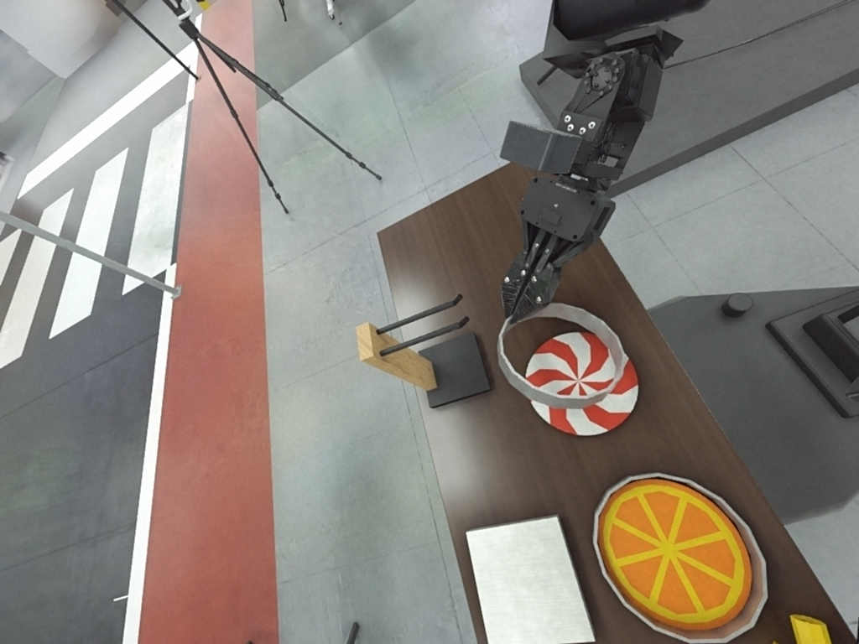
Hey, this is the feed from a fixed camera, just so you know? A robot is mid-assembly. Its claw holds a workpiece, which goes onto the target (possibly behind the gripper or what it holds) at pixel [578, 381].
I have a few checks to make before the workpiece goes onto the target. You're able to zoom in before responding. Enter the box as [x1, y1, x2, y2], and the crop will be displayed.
[440, 230, 700, 490]
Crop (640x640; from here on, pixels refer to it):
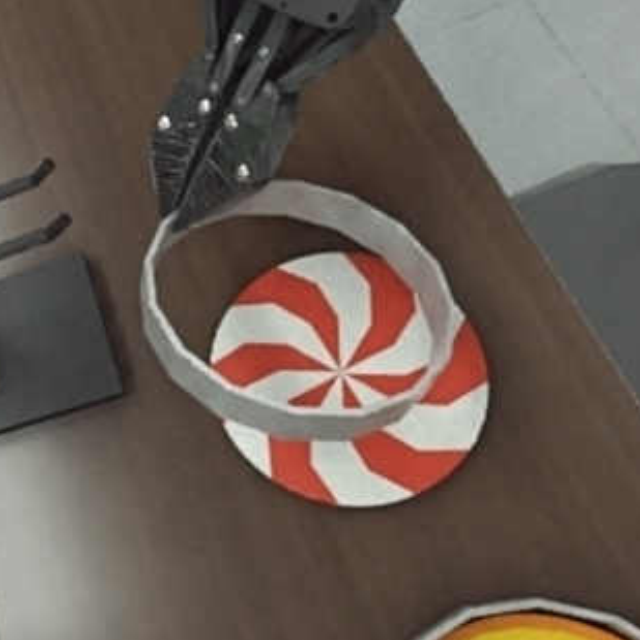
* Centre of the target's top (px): (341, 372)
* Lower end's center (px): (284, 313)
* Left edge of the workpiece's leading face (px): (139, 301)
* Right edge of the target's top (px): (485, 361)
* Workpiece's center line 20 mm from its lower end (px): (293, 289)
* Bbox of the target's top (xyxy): [211, 253, 487, 505]
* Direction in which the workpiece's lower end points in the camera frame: [0.05, 0.67, 0.74]
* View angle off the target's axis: 11°

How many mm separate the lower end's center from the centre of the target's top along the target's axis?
Hard to tell when looking along the axis: probably 6 to 56 mm. A side view would help.
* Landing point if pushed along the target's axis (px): (289, 332)

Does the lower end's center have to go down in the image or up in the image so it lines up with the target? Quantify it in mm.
Down, 24.1 mm

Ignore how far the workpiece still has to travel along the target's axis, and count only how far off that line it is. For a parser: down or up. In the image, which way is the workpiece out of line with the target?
up

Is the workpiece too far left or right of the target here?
left

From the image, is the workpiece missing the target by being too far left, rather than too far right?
Yes

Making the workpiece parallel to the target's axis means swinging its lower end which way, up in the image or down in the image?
Up

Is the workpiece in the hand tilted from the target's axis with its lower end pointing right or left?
Left

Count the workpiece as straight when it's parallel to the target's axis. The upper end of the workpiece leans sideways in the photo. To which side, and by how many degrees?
Right, 18°
